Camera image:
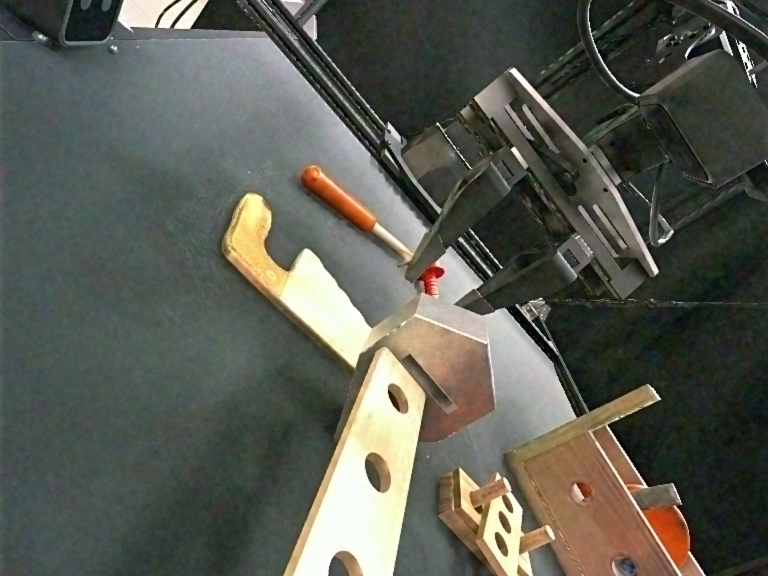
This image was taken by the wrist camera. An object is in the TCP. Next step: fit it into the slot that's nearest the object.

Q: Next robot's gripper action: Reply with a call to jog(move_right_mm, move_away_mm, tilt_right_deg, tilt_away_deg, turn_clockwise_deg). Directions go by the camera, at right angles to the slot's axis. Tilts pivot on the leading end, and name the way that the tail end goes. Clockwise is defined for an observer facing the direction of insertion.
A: jog(11.6, 3.3, 0, -3, -2)
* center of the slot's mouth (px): (427, 381)
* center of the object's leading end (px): (401, 371)
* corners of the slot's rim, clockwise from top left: (400, 359), (409, 353), (453, 403), (444, 409)
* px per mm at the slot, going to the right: 2.3
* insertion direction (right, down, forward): [0.18, -0.33, 0.93]
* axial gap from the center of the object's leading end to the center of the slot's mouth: 2.3 mm
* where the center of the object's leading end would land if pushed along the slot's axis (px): (402, 369)
